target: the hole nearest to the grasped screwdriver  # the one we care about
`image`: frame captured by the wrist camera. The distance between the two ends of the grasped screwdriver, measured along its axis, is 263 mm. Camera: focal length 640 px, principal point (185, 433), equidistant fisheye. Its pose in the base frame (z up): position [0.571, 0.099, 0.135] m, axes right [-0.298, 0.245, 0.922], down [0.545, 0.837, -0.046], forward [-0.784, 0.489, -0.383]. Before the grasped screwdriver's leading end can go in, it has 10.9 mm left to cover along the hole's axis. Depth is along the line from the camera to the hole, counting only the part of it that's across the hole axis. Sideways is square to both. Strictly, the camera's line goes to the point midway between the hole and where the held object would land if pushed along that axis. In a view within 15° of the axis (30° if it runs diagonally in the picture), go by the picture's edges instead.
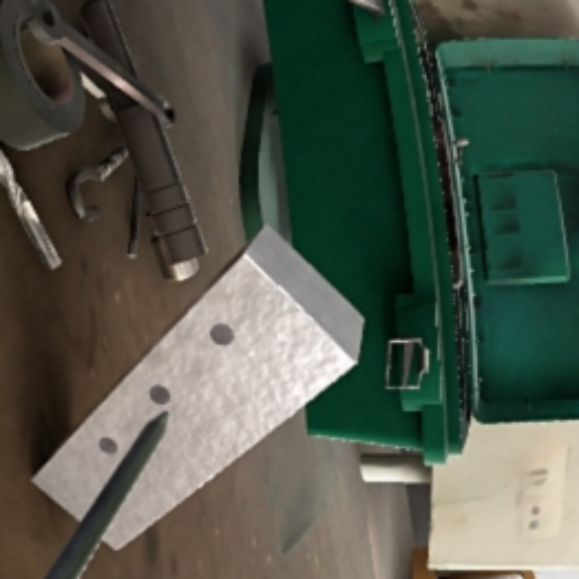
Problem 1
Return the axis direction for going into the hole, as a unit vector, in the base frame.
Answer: [-1.00, 0.00, 0.00]
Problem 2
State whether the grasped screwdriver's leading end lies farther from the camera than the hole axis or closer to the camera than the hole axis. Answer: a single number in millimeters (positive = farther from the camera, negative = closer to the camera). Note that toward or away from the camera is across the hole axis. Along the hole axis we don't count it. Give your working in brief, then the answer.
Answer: Leading end at (165, 413), hole at (159, 395)
Gap along the axis ≈ 10.9 mm
Pushed straight in, it lands at (178, 393)
Its miss has a component of 11.2 px closer to the camera
Scale that way ≈ 2.84 px/mm
Offset = 11.2 / 2.84 = 3.9 mm
Final answer: -3.9
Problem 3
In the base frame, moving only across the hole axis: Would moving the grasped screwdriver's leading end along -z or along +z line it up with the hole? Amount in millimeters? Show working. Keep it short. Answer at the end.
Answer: Move right ≈ -4.2 mm, along [0.00, 0.68, 0.73]
Move farther from the camera ≈ 3.9 mm, along [0.00, 0.73, -0.68]
z: -4.2 × 0.73 + 3.9 × -0.68 = -5.7 mm
Final answer: 5.7 mm -z
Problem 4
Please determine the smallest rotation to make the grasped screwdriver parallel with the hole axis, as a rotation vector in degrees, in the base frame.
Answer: [0, 0, 0]
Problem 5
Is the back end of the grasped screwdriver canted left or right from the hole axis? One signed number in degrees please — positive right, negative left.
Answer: -1
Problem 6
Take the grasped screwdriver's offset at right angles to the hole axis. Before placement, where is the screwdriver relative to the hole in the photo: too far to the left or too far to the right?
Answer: It's too far to the right.
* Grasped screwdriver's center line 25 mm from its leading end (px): (131, 467)
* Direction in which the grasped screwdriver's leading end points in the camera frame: [0.31, -0.54, 0.79]
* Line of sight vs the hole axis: 37°
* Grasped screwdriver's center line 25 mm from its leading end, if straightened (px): (132, 468)
